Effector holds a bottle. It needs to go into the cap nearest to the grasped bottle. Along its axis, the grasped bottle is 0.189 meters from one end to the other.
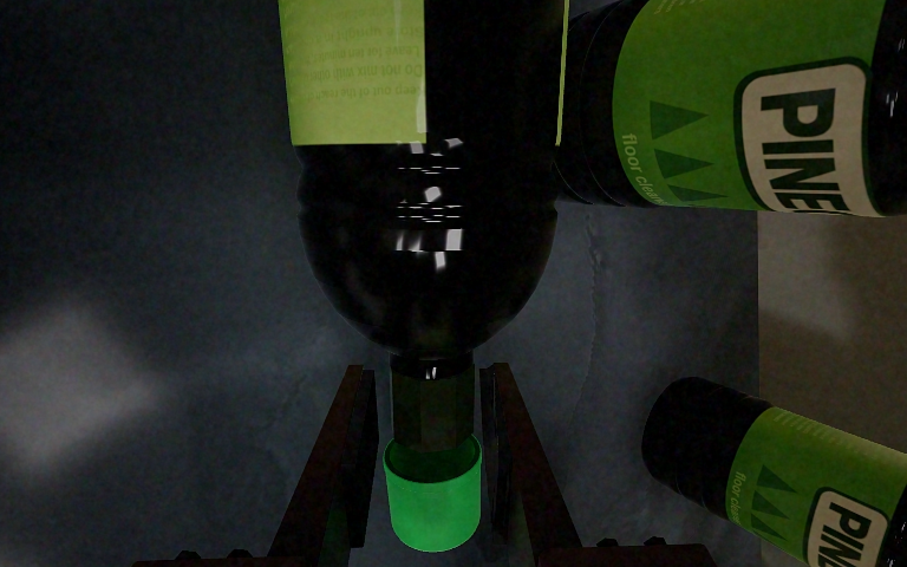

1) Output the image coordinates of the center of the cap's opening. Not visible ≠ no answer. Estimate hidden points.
(432, 450)
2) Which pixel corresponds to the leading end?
(431, 428)
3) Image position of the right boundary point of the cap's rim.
(475, 447)
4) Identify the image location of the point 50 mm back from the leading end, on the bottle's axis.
(429, 263)
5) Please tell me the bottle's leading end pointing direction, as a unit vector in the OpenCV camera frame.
[0.00, 0.97, 0.26]
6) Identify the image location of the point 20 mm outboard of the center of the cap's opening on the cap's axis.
(429, 392)
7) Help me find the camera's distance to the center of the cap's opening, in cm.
15.5 cm
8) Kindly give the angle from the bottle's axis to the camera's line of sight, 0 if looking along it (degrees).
58°
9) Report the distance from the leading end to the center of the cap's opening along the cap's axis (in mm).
10.2 mm
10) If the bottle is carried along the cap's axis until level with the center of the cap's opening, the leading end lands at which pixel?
(433, 457)
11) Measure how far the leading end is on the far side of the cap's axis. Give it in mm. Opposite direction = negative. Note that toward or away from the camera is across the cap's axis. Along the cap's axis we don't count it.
-3.4
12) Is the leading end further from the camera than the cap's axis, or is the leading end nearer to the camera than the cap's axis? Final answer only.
Nearer
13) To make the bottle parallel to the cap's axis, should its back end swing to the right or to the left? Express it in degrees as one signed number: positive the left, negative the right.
2
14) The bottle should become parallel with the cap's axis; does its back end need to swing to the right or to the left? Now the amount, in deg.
Left, 2°
